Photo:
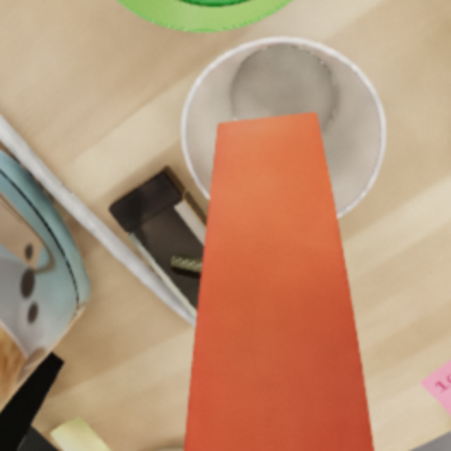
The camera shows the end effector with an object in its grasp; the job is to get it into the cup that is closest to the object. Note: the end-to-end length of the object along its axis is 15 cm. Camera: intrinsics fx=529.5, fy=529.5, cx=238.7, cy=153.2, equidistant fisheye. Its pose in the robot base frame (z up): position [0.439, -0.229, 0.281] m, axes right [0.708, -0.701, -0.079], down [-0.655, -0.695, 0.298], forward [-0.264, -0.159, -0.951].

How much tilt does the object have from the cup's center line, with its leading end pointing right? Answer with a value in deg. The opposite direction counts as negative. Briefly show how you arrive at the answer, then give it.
Leading end at (272, 159)
50 mm back along its center line: (277, 255)
If it were straight, that would be at (269, 213)
The difference has a component of 9.9 px right
At about 3.48 px/mm, that's 9.9 / 3.48 = 2.8 mm
Its rear end leans asin(2.8 / 50) = 3° that way, so its leading end points left
Answer: -3
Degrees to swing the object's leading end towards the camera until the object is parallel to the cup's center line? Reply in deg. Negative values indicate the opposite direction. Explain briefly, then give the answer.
Leading end at (272, 159)
50 mm back along its center line: (277, 255)
If it were straight, that would be at (269, 213)
The difference has a component of 44.8 px farther from the camera
At about 3.11 px/mm, that's 44.8 / 3.11 = 14.4 mm
Its rear end leans asin(14.4 / 50) = 17° that way, so its leading end points closer to the camera
Answer: -17
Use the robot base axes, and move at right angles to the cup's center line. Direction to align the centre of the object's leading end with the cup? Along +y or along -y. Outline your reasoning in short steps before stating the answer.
Move right ≈ 3.7 mm, along [0.70, -0.71, 0.00]
Move farther from the camera ≈ -5.6 mm, along [-0.71, -0.70, 0.00]
y: 3.7 × -0.71 + -5.6 × -0.7 = 1.3 mm
Answer: +y
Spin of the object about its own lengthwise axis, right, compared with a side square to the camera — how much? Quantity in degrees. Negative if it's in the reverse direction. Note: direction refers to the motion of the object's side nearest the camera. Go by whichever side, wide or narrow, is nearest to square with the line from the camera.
-4
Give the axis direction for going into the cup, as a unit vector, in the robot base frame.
[0.00, 0.00, -1.00]
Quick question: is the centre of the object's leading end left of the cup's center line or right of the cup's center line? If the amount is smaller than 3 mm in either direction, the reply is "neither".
left
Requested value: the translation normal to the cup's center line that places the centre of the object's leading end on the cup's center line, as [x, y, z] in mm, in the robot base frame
[6.6, 1.3, 0.0]
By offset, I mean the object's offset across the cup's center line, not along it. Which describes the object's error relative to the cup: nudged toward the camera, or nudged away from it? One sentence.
It's nudged away from the camera.
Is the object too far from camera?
Yes
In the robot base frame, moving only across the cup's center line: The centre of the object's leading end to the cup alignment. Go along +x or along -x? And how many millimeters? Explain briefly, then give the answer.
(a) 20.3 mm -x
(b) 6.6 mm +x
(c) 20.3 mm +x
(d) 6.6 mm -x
Move right ≈ 3.7 mm, along [0.70, -0.71, 0.00]
Move farther from the camera ≈ -5.6 mm, along [-0.71, -0.70, 0.00]
x: 3.7 × 0.7 + -5.6 × -0.71 = 6.6 mm
Answer: b
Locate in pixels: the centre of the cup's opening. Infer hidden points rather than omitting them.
(283, 140)
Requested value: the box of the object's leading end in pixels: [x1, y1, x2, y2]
[217, 110, 322, 202]
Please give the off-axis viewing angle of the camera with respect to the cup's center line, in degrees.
16°
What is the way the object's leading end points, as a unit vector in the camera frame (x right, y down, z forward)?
[0.02, -0.56, 0.83]
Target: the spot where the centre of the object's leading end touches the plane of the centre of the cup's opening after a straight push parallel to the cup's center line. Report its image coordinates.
(272, 154)
